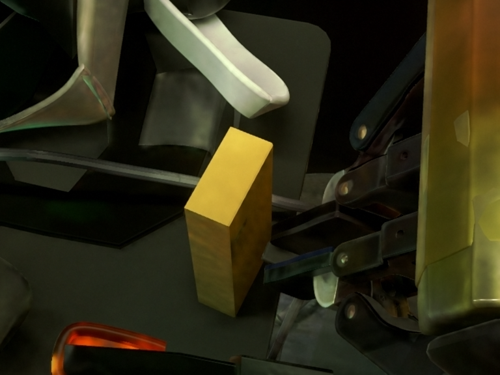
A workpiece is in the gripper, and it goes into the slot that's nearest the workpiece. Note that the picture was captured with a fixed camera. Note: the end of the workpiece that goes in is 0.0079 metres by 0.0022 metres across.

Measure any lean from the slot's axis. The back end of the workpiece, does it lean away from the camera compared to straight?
Yes
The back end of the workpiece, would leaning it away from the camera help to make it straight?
No
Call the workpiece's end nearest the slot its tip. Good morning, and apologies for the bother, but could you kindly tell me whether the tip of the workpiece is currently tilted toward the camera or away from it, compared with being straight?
Toward
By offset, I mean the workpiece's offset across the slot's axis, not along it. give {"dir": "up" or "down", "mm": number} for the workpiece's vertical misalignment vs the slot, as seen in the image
{"dir": "down", "mm": 3.1}
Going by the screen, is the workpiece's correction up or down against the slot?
The correction is up on the screen.
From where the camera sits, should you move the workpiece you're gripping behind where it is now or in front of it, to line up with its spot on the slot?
In front
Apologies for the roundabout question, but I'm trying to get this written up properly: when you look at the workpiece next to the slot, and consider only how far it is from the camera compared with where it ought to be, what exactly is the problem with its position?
It's too far from the camera
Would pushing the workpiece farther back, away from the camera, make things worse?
Yes
